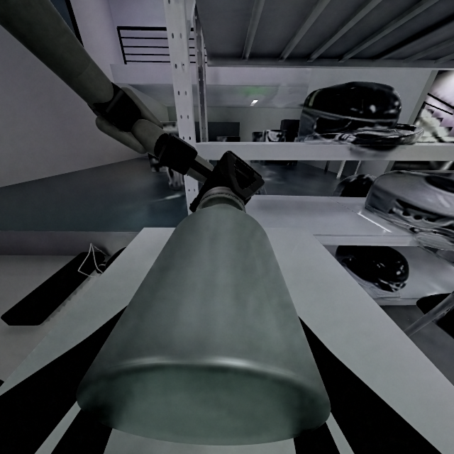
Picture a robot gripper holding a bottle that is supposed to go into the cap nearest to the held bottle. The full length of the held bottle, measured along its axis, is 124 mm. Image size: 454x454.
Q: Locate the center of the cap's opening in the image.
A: x=220, y=219
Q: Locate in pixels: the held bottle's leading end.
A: x=222, y=224
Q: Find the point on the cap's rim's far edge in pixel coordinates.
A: x=218, y=239
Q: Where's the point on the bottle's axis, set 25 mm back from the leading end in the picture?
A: x=221, y=237
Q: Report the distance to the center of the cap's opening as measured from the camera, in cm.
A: 15.8 cm
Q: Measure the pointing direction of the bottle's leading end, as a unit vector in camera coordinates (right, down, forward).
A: [0.02, -0.48, 0.88]
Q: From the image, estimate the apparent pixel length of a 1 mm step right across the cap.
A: 1.0
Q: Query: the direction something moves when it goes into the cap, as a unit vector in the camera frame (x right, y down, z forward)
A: [0.02, -0.48, 0.88]
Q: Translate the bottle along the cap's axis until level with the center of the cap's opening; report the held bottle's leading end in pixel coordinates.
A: x=223, y=221
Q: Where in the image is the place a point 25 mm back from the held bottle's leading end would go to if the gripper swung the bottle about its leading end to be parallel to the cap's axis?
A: x=221, y=237
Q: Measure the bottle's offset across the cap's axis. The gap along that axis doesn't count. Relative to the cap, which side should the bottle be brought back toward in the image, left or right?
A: Left
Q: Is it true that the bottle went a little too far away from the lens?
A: Yes
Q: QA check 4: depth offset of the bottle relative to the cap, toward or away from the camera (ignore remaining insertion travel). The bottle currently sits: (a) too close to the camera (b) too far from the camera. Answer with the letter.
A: b
